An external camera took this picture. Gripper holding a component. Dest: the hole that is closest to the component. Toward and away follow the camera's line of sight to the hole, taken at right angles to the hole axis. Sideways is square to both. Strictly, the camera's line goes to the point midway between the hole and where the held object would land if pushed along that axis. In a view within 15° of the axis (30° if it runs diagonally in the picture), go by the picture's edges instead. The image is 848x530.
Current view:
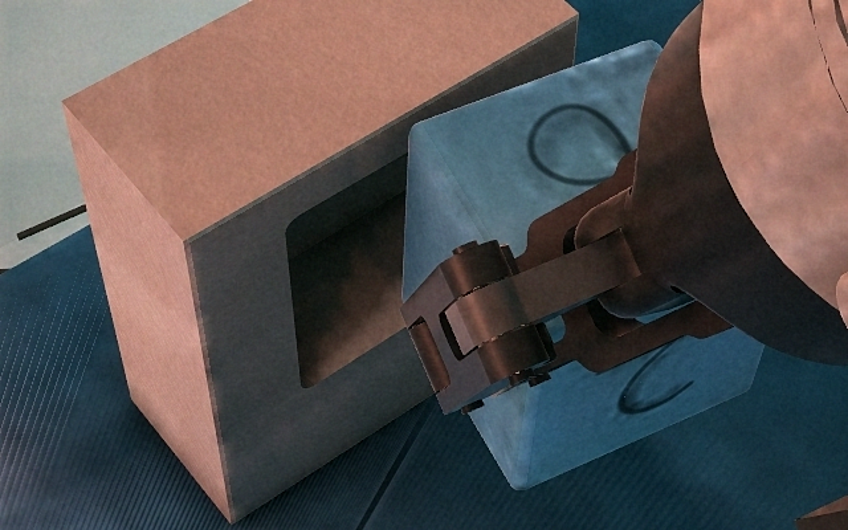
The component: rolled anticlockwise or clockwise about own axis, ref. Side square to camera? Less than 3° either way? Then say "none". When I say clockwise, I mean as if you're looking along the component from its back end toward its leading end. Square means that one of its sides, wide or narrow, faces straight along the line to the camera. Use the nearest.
Clockwise
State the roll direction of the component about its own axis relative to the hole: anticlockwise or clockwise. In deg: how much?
Clockwise, 2°
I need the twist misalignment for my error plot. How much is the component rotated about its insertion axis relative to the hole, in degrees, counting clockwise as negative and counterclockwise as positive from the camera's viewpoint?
-2°
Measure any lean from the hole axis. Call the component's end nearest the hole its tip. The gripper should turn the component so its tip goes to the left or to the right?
So the tip goes to the left.
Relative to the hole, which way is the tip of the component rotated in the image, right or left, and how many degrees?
Right, 10 degrees
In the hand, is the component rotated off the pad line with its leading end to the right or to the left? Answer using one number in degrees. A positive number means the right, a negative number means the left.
0
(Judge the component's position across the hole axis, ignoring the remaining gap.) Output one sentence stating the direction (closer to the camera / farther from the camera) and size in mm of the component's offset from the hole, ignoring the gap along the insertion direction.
The component is 1.7 mm closer to the camera.
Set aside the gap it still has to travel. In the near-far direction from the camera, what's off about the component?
It's too near the camera.
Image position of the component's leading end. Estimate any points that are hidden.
(522, 170)
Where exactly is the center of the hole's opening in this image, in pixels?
(407, 244)
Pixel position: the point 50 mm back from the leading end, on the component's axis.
(621, 313)
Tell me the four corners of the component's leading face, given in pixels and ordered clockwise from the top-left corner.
(406, 122), (655, 31), (620, 211), (399, 299)
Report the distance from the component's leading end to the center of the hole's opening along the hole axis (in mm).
9.4 mm
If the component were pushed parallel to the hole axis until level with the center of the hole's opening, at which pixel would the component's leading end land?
(499, 148)
